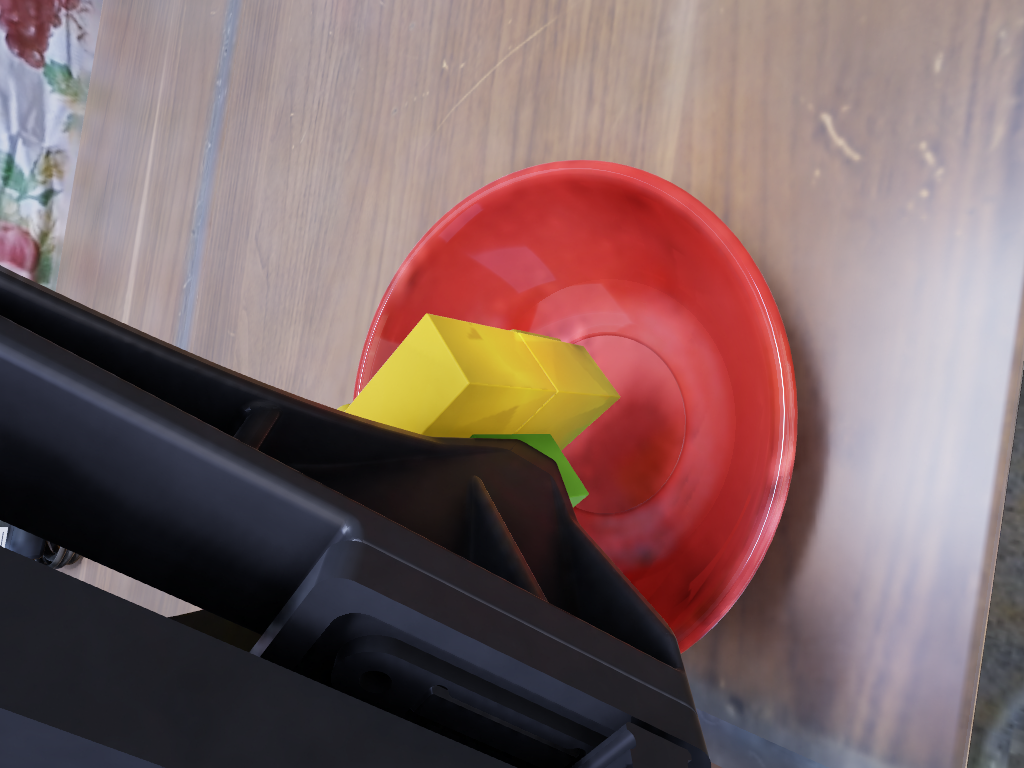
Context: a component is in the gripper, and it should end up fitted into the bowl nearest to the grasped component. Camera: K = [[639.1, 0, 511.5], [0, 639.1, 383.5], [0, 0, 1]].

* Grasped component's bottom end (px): [528, 440]
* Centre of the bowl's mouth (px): [517, 413]
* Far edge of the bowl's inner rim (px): [357, 402]
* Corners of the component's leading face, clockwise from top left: [451, 475], [583, 345], [621, 397], [478, 525]
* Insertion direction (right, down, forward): [0.59, 0.10, 0.80]
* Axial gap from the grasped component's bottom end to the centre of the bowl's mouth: 3.7 mm
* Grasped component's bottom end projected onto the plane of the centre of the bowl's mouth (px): [535, 440]
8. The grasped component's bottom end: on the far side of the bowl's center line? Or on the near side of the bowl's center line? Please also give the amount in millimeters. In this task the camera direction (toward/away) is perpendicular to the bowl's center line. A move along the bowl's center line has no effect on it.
7.5 mm to the near side
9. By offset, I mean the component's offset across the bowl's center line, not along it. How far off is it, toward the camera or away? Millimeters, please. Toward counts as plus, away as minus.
+7.5 mm
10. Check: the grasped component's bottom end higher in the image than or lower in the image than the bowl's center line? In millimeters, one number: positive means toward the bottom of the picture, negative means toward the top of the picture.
7.7
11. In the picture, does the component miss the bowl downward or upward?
It misses downward in the picture.
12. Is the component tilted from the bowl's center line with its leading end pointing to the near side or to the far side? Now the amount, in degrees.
0.1° to the near side
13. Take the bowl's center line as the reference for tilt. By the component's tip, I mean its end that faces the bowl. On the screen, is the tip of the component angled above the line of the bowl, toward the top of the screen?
Yes
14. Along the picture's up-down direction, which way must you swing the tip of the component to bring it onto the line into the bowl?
Downward
